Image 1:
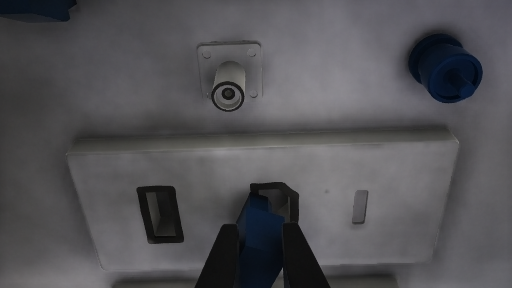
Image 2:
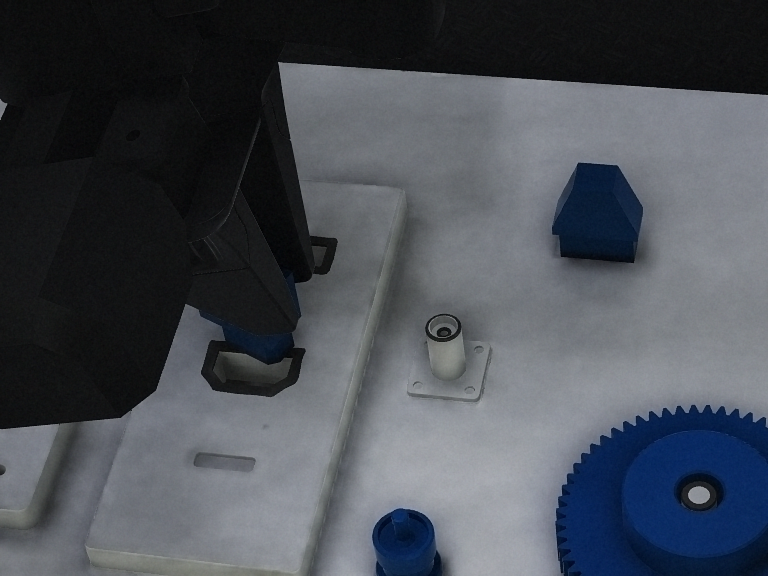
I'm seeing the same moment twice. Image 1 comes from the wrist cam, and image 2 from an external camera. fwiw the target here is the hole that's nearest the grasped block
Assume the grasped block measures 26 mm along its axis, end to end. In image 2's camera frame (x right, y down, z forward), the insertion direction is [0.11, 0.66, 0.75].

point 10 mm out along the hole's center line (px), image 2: (244, 341)

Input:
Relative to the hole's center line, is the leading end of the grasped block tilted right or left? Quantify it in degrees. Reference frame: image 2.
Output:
0°
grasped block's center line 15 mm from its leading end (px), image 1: (252, 248)
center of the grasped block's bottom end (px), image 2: (257, 343)
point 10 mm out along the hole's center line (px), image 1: (275, 233)
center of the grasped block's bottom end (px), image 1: (252, 214)
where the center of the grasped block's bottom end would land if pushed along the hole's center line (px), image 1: (252, 212)

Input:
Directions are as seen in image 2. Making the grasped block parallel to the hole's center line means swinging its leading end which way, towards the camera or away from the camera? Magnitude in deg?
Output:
1° towards
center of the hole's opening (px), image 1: (274, 212)
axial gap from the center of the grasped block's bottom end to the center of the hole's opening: 1 mm
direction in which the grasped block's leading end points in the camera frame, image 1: [-0.01, -0.52, 0.86]

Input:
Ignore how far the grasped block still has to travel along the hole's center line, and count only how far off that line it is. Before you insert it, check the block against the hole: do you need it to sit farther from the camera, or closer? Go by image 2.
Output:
Closer

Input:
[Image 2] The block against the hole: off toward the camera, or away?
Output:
away
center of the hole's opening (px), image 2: (250, 368)
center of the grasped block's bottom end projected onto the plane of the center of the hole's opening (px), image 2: (257, 345)
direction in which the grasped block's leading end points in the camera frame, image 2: [0.11, 0.65, 0.75]

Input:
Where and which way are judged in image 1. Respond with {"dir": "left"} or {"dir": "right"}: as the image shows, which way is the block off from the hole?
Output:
{"dir": "left"}

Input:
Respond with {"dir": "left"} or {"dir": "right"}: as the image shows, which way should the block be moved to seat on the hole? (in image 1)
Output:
{"dir": "right"}
